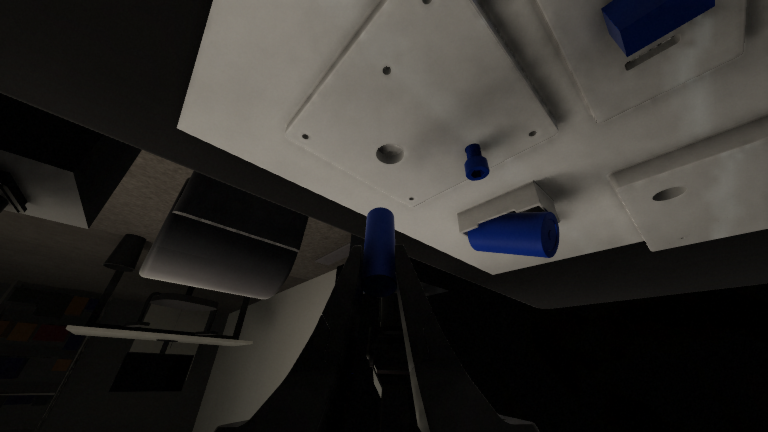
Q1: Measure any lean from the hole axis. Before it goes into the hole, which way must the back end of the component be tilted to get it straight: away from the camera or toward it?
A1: The back end must be tilted 22° away from the camera.
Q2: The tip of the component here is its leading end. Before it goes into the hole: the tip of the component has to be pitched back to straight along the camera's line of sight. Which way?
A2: Toward the lens
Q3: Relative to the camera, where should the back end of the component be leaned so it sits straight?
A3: Away from the camera
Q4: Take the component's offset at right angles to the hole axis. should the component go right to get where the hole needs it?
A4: yes
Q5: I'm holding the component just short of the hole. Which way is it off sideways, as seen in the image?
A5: Left.
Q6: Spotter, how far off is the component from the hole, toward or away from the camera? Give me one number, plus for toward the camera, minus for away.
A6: -12.5 mm
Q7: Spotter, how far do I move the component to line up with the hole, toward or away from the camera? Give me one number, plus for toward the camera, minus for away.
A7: +12.5 mm
